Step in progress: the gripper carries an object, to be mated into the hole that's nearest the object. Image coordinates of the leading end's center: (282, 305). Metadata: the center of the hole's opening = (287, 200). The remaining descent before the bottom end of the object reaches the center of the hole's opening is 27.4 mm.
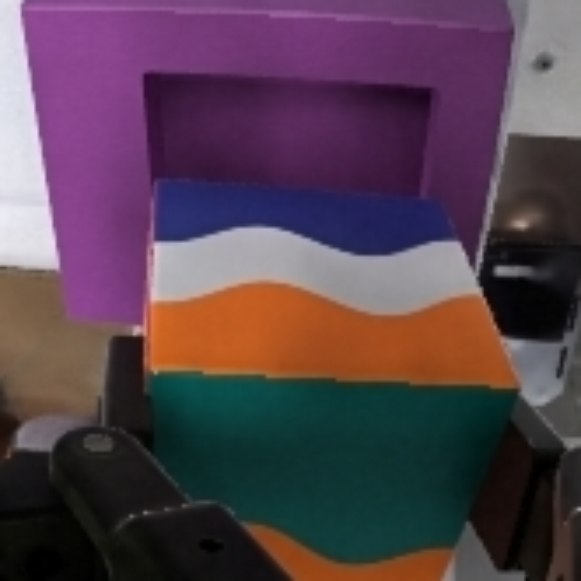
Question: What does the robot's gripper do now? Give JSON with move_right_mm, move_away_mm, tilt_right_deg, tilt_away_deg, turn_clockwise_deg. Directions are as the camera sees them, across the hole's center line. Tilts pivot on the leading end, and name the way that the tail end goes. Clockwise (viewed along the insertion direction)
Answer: {"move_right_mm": -1.8, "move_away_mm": -6.8, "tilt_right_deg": -9, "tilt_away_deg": 7, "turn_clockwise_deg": -6}
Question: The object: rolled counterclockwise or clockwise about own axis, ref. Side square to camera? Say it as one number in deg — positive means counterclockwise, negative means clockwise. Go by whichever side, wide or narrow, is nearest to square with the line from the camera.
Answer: -15
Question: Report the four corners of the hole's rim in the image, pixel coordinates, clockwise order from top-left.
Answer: (141, 71), (441, 88), (410, 314), (158, 293)
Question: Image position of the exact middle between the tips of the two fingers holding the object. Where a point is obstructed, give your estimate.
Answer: (297, 388)
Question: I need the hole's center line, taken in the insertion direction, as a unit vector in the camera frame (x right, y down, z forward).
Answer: [0.19, -0.65, 0.73]
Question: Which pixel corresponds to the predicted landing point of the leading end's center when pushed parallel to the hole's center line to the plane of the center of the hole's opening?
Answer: (292, 225)
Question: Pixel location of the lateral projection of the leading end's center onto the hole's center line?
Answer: (276, 279)
